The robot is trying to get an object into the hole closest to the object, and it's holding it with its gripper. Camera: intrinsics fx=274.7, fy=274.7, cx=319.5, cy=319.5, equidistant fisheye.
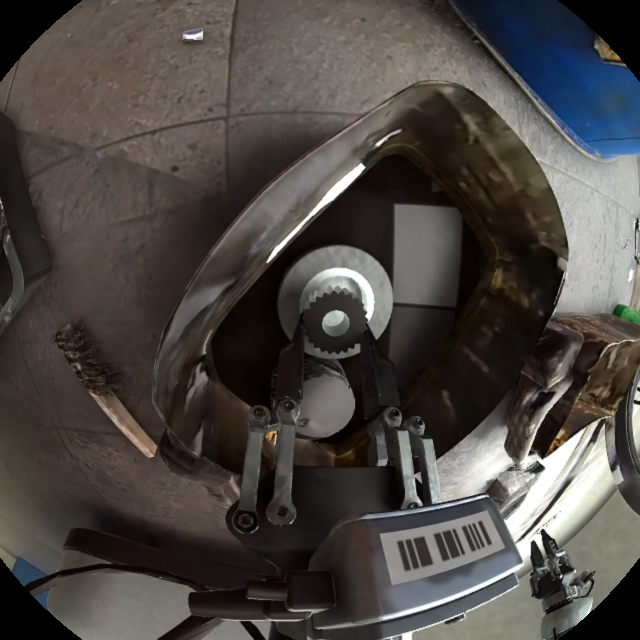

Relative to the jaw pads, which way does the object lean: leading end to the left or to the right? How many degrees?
3° right

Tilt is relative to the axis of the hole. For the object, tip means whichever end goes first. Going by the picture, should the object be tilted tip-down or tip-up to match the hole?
tip-up

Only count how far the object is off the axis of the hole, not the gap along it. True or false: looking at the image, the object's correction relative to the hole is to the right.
True

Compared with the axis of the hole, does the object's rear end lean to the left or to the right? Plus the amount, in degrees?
5° left

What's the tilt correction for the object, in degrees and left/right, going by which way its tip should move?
5° left

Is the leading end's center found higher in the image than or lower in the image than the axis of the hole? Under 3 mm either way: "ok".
ok

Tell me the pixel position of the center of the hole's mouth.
(337, 305)

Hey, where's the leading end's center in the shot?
(332, 314)

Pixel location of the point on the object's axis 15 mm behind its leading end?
(334, 321)

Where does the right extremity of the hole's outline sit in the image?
(367, 304)

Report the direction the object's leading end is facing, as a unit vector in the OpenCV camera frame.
[-0.06, -0.27, 0.96]

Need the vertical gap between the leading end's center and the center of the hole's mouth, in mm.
15.9

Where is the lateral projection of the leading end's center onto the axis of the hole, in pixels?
(342, 312)
